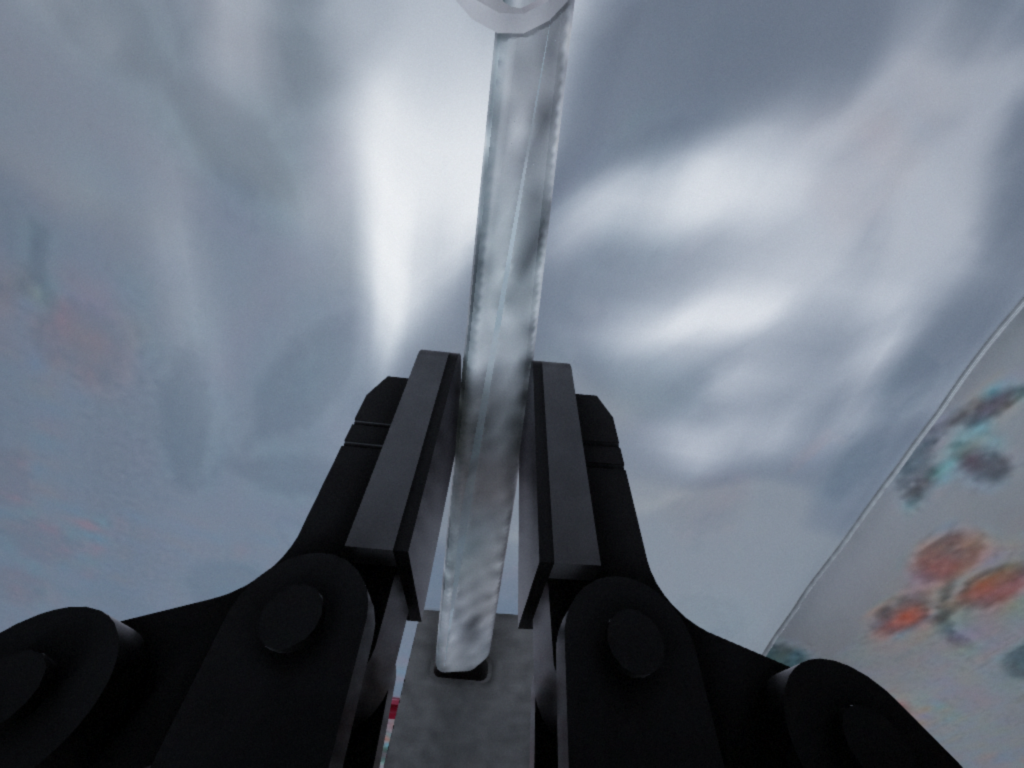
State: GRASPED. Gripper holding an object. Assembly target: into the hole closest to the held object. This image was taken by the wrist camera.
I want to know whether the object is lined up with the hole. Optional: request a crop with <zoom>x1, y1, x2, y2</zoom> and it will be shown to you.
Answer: <zoom>380, 530, 570, 720</zoom>
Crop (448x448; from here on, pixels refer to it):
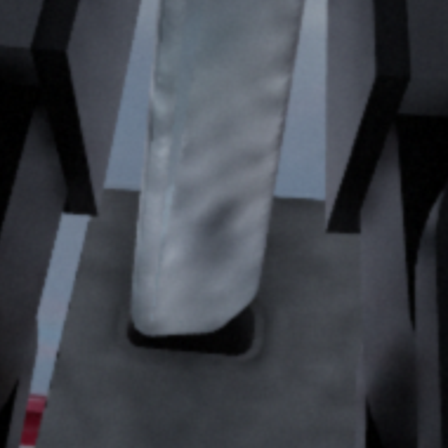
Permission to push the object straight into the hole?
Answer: No. Tilt the object's back end 4° further from the camera, pivoting on its leading end. Roll it 15° clockwise, as seen from its back end. Then slide it straight in.
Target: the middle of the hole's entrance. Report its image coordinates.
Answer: (191, 323)
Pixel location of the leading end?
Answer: (195, 316)
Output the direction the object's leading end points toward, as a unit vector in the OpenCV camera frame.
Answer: [-0.12, 0.88, 0.47]
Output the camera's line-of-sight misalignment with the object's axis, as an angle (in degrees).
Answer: 26°
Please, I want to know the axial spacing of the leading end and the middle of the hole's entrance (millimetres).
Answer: 2 mm
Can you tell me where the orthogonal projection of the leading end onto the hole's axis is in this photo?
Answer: (192, 316)
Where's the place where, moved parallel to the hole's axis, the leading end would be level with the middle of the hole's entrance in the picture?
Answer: (194, 323)
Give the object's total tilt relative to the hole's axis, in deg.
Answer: 4°
